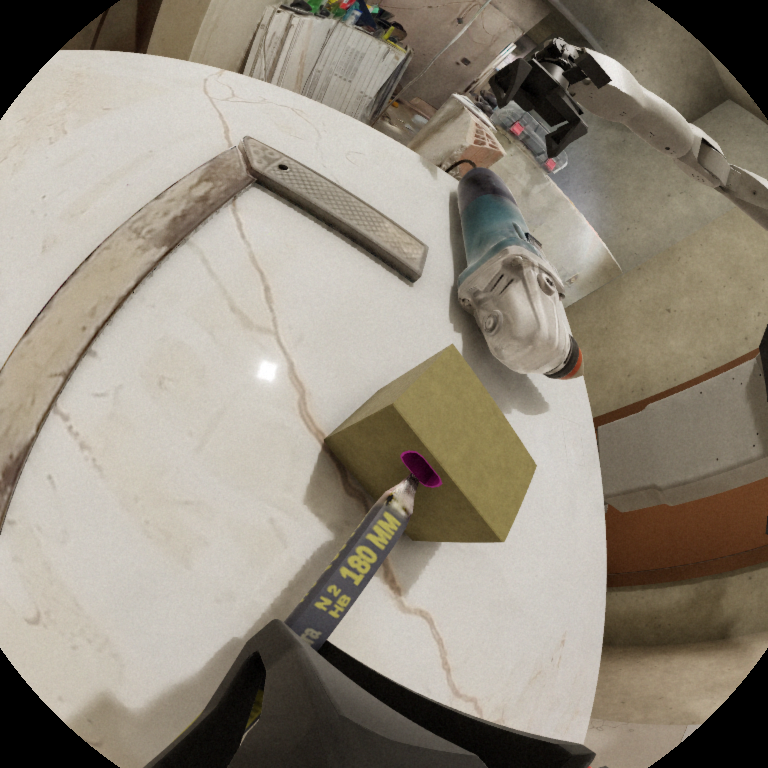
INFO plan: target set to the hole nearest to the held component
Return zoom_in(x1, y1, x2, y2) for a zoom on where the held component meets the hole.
zoom_in(310, 400, 490, 580)
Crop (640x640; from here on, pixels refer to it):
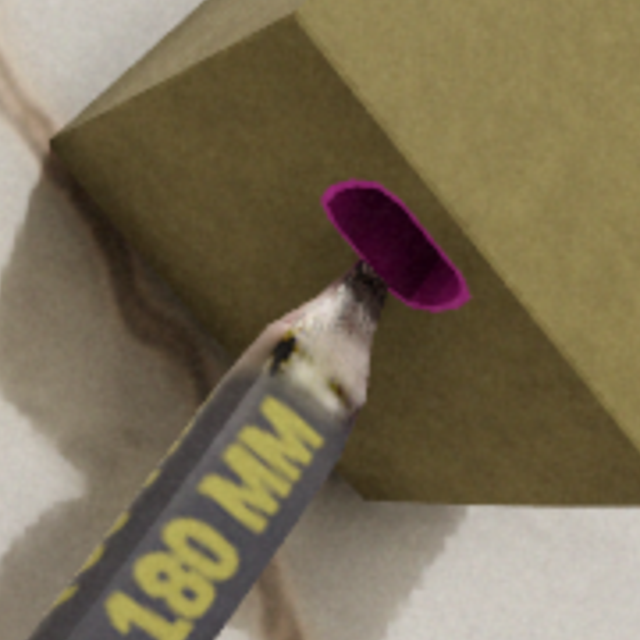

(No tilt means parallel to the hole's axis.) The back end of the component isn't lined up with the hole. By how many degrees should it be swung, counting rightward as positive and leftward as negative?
-4.0°

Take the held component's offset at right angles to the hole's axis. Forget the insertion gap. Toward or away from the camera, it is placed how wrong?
Too far away from the camera

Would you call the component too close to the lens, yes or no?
No

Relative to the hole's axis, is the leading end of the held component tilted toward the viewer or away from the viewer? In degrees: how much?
1.6° toward

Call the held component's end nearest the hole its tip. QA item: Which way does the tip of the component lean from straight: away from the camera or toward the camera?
The tip leans 1.6° toward the camera.

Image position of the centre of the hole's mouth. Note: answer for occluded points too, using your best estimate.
(394, 248)

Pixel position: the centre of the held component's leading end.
(373, 273)

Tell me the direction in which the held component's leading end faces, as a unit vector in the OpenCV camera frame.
[0.53, -0.57, 0.63]

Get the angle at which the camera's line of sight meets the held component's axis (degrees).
60.9

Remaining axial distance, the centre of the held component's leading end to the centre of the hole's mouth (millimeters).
1.5 mm

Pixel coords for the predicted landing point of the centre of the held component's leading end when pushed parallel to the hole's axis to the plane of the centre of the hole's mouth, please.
(381, 264)

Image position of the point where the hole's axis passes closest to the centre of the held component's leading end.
(387, 258)
